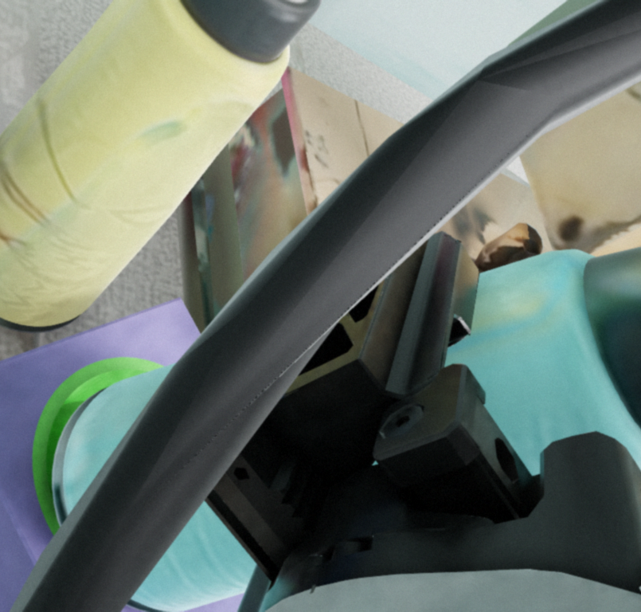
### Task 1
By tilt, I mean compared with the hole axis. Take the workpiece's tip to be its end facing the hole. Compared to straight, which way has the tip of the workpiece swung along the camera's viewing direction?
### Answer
Toward the camera
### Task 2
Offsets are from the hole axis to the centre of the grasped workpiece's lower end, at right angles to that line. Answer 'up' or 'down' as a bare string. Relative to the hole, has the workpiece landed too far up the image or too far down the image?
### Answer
down
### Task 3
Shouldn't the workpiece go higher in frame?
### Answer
Yes
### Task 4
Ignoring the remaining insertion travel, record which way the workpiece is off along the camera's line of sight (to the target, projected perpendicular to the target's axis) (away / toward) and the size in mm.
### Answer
Toward, 5.7 mm
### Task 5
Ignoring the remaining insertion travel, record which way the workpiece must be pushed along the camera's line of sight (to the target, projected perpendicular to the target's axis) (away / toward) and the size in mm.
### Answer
Away, 5.7 mm
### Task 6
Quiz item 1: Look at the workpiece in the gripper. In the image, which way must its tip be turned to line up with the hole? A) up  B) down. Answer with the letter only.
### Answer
B
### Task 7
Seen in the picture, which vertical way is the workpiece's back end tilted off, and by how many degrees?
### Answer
Down, 6°
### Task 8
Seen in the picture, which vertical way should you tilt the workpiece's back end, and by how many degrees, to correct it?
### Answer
Up, 6°
